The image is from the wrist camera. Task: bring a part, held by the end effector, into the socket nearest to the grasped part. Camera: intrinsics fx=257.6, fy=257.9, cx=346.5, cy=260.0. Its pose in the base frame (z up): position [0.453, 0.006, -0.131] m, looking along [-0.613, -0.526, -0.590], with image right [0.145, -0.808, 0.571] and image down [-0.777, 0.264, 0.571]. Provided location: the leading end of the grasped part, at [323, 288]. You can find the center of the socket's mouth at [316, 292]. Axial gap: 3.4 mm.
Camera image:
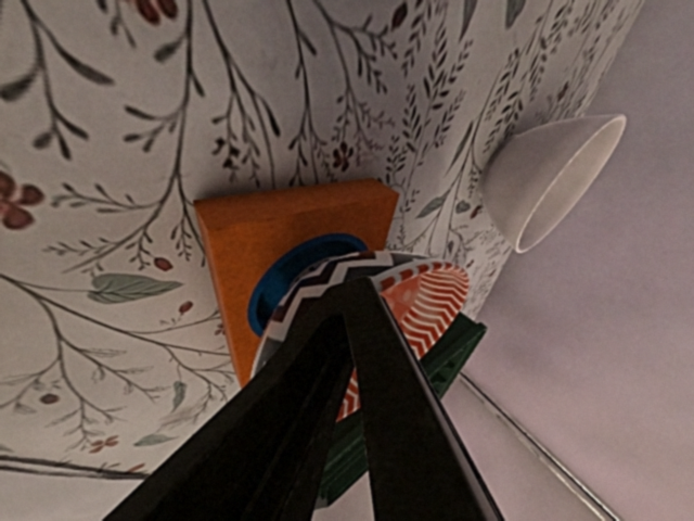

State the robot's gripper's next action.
Swing the part's back end 3.3° right, pivoting on its leading end. Move the part 4.2 mm left and 3.8 mm to the far side. Then slide it straight in.
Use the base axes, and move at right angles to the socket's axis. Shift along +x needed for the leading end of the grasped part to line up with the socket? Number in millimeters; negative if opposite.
-5.4
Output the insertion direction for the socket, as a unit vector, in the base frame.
[0.00, 0.00, -1.00]
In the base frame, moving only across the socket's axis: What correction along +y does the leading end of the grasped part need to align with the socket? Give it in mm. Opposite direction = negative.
1.8
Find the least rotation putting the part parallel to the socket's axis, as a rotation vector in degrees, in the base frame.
[3, 2, 0]
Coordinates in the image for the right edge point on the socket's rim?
[363, 255]
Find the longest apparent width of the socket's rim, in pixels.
126
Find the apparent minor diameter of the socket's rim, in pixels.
73
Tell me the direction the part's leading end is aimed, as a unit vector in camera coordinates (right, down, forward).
[-0.53, -0.61, 0.59]
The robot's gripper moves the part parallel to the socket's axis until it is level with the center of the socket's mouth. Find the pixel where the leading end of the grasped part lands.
[320, 285]
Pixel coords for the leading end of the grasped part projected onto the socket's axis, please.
[319, 296]
